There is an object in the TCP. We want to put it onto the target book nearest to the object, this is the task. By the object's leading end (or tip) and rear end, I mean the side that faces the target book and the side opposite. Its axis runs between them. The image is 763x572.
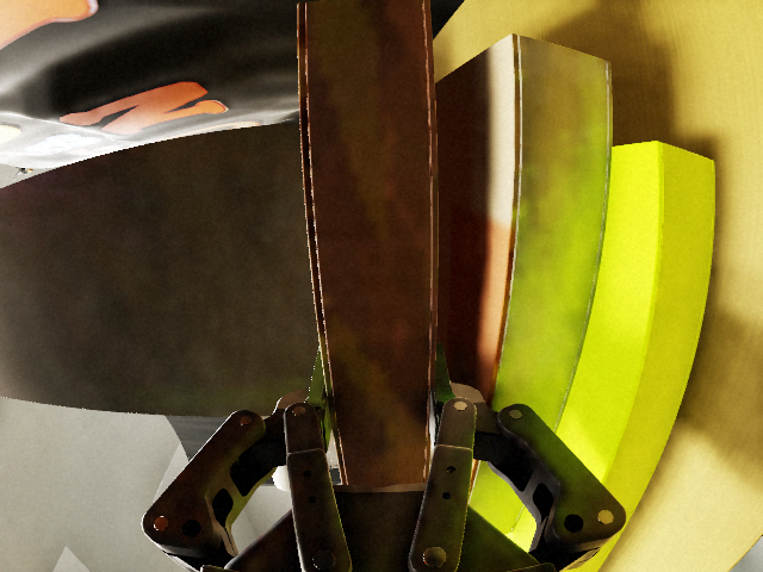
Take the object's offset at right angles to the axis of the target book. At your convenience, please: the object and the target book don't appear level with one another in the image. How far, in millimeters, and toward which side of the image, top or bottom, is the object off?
Toward the top, 2.2 mm

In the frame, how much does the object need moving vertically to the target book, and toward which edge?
2.2 mm, toward the bottom edge

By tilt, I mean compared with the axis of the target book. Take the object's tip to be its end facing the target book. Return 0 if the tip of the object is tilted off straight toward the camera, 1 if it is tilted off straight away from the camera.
0

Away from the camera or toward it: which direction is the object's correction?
Toward the camera.

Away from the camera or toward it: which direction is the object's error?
Away from the camera.
